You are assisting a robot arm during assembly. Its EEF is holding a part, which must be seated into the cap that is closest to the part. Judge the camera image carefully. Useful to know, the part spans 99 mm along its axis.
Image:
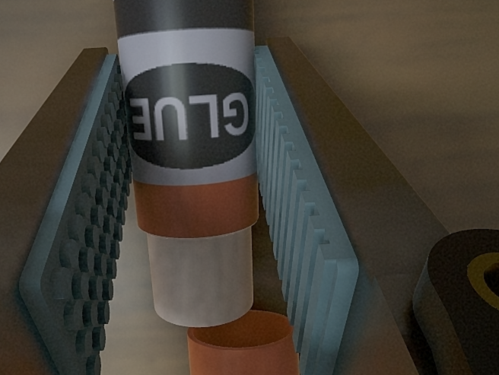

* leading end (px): (203, 300)
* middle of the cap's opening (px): (241, 327)
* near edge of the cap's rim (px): (245, 347)
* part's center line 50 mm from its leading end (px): (188, 74)
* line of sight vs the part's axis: 62.0°
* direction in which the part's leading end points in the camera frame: [0.06, 0.96, 0.29]
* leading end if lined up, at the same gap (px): (239, 296)
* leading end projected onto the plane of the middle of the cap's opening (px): (206, 332)
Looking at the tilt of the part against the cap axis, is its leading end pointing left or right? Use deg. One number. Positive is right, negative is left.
-0.6
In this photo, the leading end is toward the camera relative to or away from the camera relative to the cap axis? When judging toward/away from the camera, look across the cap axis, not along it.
toward
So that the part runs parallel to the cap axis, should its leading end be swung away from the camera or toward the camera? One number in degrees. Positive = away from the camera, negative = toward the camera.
-11.4
